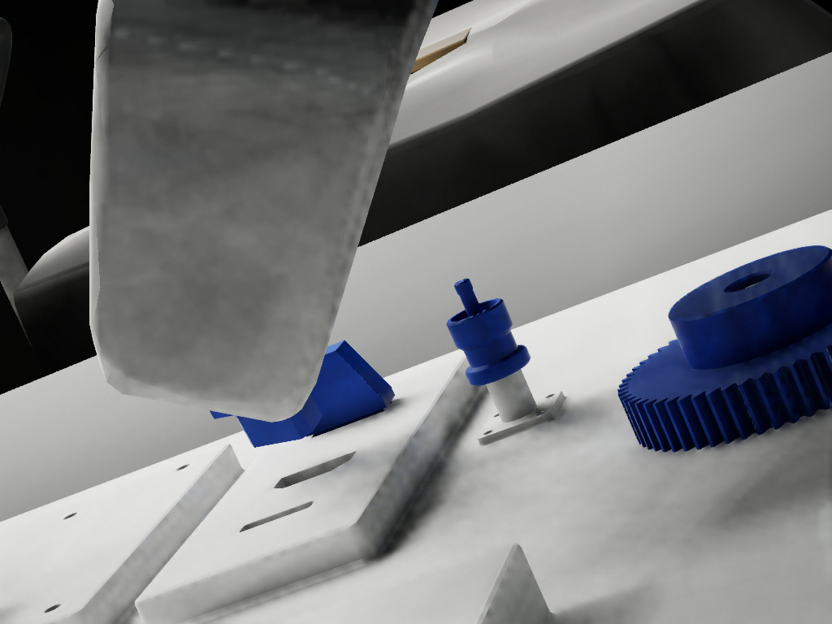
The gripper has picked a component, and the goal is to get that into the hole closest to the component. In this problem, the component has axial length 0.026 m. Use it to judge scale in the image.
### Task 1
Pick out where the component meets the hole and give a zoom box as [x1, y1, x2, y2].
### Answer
[190, 360, 390, 560]
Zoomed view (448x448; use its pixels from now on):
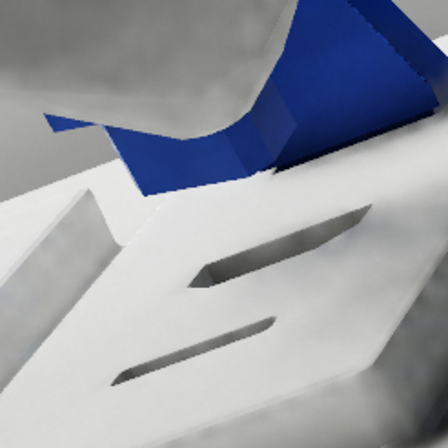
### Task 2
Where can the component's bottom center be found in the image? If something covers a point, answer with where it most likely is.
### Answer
[212, 162]
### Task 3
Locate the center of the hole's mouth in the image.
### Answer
[278, 248]
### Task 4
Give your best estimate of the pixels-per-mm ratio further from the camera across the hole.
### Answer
2.1
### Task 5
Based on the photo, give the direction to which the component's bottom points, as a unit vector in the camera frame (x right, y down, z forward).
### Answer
[0.42, 0.81, 0.41]
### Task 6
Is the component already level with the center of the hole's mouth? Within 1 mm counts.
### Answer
No
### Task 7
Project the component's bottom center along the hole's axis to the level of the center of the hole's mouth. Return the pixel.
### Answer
[250, 245]
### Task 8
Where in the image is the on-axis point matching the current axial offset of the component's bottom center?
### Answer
[240, 164]
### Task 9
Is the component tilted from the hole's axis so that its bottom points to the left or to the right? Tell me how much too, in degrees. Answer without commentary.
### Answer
Right, 4°
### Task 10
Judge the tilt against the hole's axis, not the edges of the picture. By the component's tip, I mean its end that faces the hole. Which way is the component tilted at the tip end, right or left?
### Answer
Right
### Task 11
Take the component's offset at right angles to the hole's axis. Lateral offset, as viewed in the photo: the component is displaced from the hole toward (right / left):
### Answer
Left
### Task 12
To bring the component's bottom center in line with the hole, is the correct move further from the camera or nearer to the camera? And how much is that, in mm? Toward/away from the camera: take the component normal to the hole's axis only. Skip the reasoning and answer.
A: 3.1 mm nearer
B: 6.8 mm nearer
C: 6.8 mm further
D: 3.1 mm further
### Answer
B
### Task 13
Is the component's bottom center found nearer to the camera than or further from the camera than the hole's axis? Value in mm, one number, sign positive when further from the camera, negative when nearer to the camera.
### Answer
+6.8
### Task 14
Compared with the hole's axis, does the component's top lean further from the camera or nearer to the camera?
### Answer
Nearer
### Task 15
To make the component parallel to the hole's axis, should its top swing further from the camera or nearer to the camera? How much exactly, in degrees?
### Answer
Further, 15°
